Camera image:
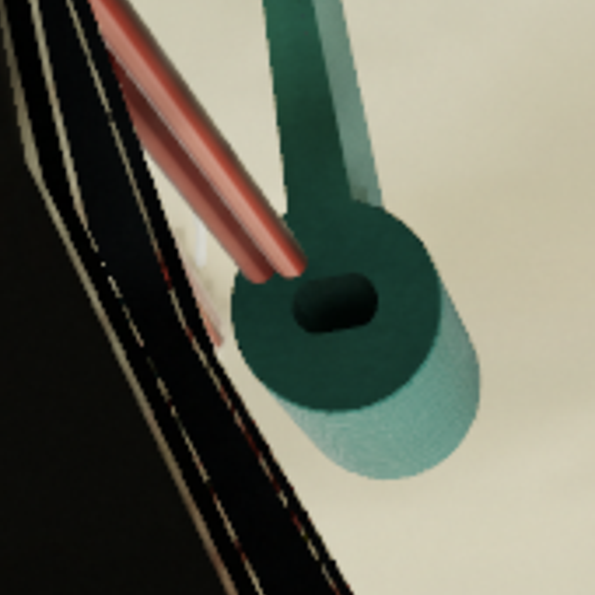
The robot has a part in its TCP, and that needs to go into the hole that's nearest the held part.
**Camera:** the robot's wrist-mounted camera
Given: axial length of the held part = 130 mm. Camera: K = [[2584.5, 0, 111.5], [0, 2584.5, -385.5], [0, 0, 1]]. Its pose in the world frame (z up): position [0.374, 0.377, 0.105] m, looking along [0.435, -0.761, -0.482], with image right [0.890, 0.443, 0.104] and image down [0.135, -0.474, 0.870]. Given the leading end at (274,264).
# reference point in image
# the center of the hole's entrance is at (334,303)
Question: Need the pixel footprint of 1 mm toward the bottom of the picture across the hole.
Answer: 10.9
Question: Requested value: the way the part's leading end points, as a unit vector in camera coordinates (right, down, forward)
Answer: [0.24, 0.46, 0.85]
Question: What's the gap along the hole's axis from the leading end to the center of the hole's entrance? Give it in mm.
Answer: Unclear when looking along the axis: about 6 to 31 mm. A side view would help.
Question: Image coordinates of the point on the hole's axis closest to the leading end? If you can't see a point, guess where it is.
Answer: (310,267)
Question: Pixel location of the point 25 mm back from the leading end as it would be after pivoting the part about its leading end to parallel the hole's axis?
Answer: (222,190)
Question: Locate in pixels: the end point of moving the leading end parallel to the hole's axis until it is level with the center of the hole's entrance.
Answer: (300,300)
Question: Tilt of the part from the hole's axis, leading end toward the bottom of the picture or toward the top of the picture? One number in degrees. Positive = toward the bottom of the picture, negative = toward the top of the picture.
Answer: 1
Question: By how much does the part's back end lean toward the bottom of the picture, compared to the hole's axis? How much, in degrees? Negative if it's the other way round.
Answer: -1
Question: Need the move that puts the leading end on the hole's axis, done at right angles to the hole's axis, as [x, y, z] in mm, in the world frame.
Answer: [2.4, 2.0, 0.7]
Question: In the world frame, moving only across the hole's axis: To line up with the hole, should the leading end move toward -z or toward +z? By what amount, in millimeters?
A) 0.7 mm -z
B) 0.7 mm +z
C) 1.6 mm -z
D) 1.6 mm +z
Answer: B
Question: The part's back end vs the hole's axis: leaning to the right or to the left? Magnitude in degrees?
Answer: 1° left
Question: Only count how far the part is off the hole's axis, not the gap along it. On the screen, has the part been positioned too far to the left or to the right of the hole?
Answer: It has been positioned too far to the left.
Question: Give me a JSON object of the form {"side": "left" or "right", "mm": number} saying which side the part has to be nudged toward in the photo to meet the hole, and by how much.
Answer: {"side": "right", "mm": 3.2}
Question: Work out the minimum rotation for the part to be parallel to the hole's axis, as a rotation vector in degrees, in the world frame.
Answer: [1, 1, -1]
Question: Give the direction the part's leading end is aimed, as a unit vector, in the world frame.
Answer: [0.65, -0.76, 0.02]
